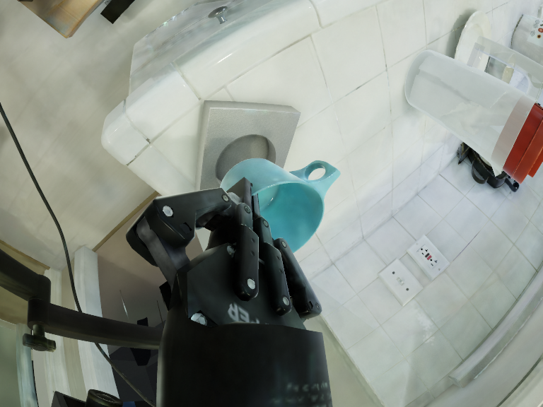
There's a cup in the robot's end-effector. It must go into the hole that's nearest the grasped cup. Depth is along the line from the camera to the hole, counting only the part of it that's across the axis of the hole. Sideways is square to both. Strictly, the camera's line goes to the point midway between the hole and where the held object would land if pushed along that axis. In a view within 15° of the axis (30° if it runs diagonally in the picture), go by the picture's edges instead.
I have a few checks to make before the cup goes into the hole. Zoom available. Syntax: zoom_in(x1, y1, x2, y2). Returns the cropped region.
zoom_in(160, 120, 330, 290)
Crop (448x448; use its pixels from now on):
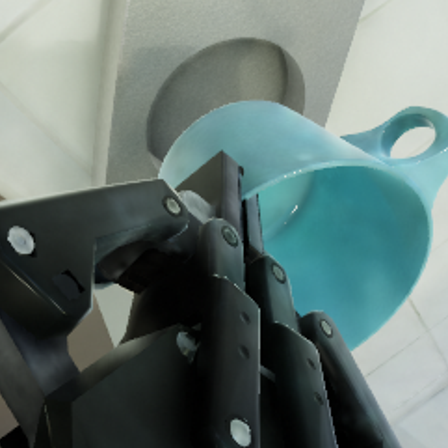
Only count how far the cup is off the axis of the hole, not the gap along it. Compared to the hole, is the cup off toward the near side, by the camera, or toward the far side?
Toward the near side, 6.2 mm.
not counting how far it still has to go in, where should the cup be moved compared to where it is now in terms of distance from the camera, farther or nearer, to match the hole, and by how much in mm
farther, 6.2 mm
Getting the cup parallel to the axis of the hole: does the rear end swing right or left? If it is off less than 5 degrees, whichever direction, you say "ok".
ok
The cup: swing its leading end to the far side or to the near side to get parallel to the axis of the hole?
near side
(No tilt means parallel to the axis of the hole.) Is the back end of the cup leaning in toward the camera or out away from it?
toward
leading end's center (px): [237, 176]
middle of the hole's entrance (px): [229, 119]
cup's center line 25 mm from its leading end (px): [262, 213]
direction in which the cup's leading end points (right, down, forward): [-0.43, -0.59, 0.69]
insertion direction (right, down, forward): [-0.46, -0.63, 0.62]
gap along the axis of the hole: 37.4 mm
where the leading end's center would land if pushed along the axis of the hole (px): [203, 125]
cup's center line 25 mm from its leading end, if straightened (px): [265, 216]
